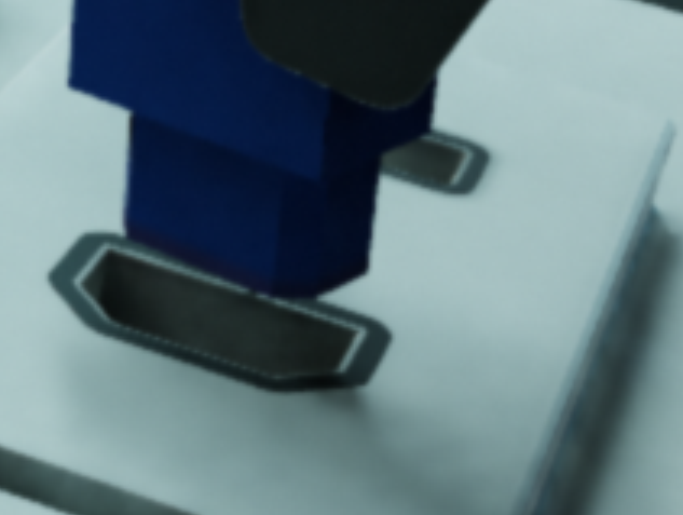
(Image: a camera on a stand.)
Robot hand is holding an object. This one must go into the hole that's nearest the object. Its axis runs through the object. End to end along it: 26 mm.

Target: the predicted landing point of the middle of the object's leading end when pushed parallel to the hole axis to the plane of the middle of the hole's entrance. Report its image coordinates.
(217, 318)

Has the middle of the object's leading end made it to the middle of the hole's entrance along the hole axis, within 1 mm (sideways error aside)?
no

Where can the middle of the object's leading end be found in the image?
(234, 250)

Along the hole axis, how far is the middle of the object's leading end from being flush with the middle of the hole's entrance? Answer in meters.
0.0054 m

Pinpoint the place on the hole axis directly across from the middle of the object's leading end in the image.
(231, 248)

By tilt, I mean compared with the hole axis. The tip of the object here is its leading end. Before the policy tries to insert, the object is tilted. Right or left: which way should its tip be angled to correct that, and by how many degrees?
Left, 8 degrees

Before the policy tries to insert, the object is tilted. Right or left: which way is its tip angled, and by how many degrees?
Right, 8 degrees

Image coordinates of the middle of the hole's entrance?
(214, 316)

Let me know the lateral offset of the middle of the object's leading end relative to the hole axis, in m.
0.0002 m
